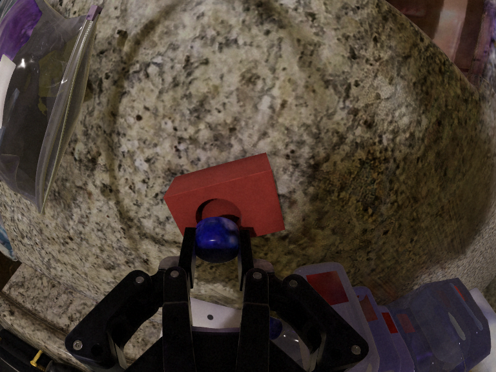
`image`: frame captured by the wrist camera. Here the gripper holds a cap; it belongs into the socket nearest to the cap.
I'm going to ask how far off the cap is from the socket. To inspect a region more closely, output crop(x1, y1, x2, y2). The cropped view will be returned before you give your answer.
crop(160, 170, 270, 280)
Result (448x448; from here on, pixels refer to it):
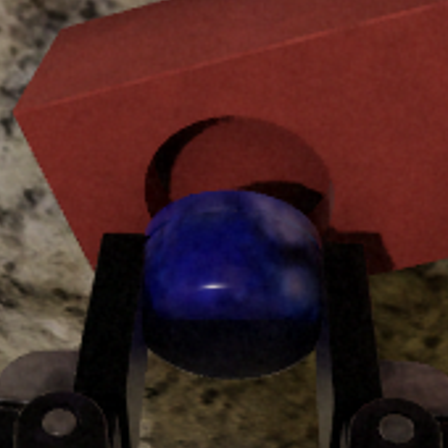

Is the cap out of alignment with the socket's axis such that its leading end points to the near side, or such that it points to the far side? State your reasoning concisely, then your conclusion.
If it were straight, the cap would be seen about 39° from end-on
It's seen about 52° from end-on
Its rear end leans 52 - 39 = 13° to the far side, so its leading end points to the near side
=> Near side

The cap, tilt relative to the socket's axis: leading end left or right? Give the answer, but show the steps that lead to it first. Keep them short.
Leading end at (232, 248)
10 mm back along its center line: (230, 295)
If it were straight, that would be at (227, 285)
The difference has a component of 4.4 px right
At about 6.11 px/mm, that's 4.4 / 6.11 = 0.7 mm
Its rear end leans asin(0.7 / 10) = 4° that way, so its leading end points left
=> Left

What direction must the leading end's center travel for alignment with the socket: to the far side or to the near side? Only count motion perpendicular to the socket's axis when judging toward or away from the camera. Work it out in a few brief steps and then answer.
Leading end at (232, 248), socket at (238, 198)
Gap along the axis ≈ 10.1 mm
Pushed straight in, it lands at (236, 214)
Its miss has a component of 16.2 px to the far side
Scale that way ≈ 4.47 px/mm
Offset = 16.2 / 4.47 = 3.6 mm
=> Near side
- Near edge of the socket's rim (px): (249, 116)
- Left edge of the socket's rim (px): (144, 184)
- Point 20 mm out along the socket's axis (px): (229, 268)
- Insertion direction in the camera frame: [-0.03, -0.45, 0.89]
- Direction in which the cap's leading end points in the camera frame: [-0.06, -0.65, 0.76]
